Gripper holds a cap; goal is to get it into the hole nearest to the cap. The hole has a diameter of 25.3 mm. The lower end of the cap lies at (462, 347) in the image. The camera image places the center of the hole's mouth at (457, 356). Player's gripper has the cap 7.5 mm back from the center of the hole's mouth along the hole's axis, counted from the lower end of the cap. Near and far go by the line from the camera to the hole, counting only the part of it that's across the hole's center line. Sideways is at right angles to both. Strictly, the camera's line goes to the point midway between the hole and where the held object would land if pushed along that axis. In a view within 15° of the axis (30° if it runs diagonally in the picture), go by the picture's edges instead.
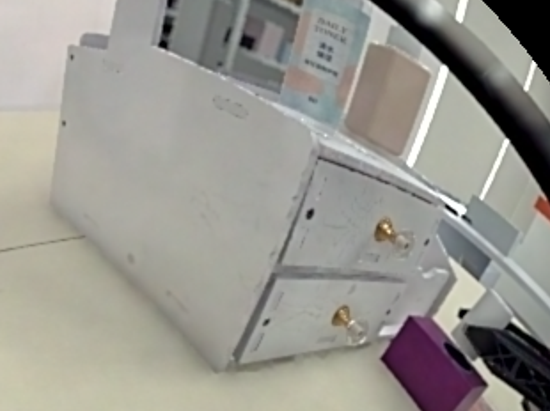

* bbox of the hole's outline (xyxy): [443, 342, 471, 371]
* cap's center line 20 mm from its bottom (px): (481, 325)
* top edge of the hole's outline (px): (444, 342)
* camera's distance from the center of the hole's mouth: 34.8 cm
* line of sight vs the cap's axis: 81 degrees
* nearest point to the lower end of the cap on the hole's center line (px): (463, 348)
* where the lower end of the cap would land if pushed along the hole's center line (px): (456, 355)
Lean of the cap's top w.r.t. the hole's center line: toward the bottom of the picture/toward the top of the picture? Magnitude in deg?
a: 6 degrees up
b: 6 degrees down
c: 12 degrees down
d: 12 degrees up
b
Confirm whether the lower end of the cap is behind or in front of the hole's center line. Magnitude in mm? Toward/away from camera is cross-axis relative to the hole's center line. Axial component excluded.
Can't tell exactly from this view: probably between 14.0 mm in front and 6.0 mm behind. I'd look again from closer, or from another side.
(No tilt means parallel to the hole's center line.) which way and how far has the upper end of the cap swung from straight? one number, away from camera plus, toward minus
+5°
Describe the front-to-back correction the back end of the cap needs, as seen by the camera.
Leaning toward the camera
